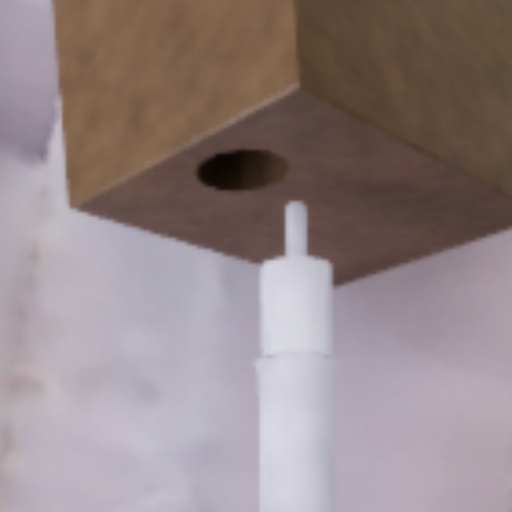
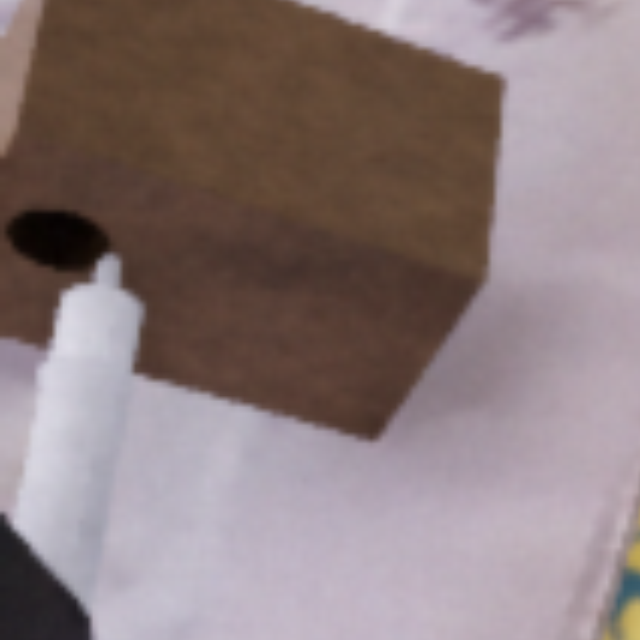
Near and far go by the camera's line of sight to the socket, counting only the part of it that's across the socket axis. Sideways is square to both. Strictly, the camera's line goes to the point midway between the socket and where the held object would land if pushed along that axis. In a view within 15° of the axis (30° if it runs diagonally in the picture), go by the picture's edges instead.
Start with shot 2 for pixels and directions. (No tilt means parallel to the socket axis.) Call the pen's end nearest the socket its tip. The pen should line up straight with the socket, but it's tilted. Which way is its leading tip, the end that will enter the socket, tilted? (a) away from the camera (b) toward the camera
b
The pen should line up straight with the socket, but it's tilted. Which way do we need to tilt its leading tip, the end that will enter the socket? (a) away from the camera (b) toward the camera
a
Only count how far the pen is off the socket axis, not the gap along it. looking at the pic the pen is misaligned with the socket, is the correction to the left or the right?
to the left
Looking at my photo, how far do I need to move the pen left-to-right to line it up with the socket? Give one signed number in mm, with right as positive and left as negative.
-6.4 mm
